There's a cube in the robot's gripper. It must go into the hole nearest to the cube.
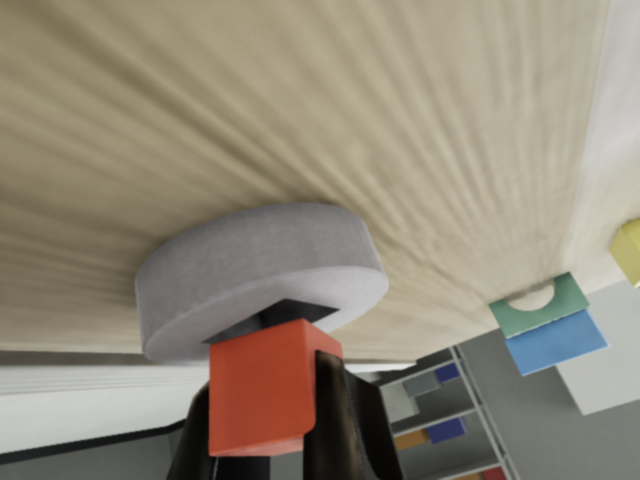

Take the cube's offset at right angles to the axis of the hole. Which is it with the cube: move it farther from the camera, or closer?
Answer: Move it closer to the camera, 1.7 mm.
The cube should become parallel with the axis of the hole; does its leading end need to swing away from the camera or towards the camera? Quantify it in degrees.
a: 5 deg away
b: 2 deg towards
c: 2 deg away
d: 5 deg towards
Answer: d
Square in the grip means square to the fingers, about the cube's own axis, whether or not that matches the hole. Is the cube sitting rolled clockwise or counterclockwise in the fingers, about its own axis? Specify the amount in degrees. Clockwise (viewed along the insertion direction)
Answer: Clockwise, 6 deg
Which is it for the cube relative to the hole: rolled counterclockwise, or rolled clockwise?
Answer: Clockwise
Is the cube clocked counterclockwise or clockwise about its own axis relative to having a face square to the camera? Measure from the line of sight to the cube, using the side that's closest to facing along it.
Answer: Counterclockwise
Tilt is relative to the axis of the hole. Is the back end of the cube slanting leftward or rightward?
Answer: It slants leftward.
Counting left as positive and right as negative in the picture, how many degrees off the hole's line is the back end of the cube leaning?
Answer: 9°
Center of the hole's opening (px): [274, 325]
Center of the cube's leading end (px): [279, 343]
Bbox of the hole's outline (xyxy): [198, 298, 341, 345]
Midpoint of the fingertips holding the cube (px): [289, 372]
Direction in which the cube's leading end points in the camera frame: [-0.13, -0.84, 0.52]
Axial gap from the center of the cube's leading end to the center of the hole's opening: 5.2 mm
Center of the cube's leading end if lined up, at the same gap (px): [278, 342]
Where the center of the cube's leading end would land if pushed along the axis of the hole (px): [274, 326]
